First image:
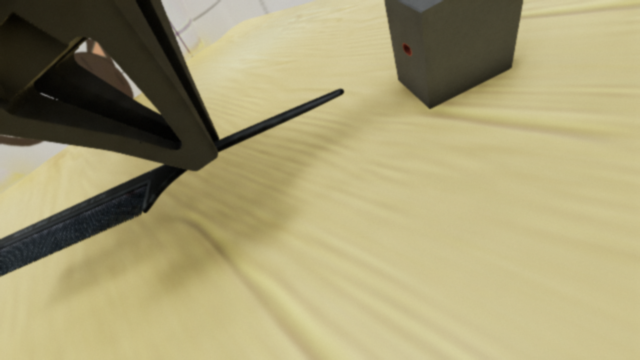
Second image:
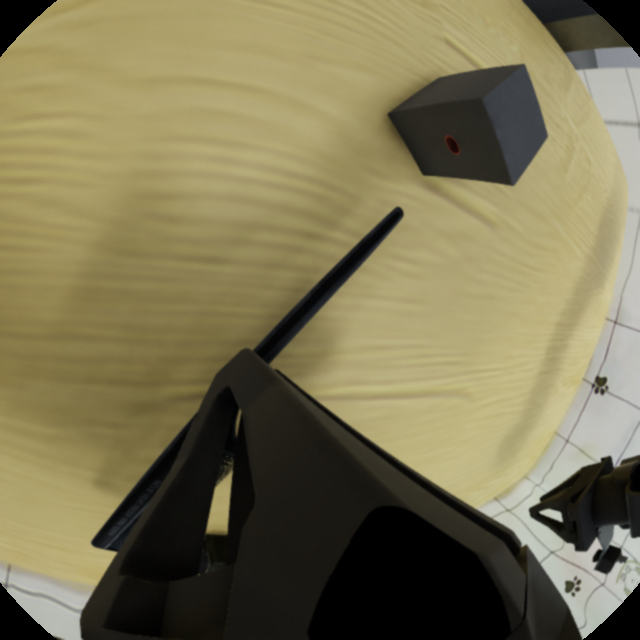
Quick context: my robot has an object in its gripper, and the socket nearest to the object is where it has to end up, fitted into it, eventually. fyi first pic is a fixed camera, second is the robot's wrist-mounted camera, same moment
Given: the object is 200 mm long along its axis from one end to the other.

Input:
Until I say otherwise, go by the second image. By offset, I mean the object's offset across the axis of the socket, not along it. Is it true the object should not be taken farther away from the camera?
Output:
Yes

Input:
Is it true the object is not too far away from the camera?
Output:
No

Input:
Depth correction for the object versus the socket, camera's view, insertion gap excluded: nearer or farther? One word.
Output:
nearer

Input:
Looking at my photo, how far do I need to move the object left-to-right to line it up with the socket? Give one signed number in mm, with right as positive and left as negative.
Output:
-3 mm

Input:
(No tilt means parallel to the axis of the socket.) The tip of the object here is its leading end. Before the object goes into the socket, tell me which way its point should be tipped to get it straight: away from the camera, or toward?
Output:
Toward

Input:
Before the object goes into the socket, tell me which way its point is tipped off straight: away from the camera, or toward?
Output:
Away
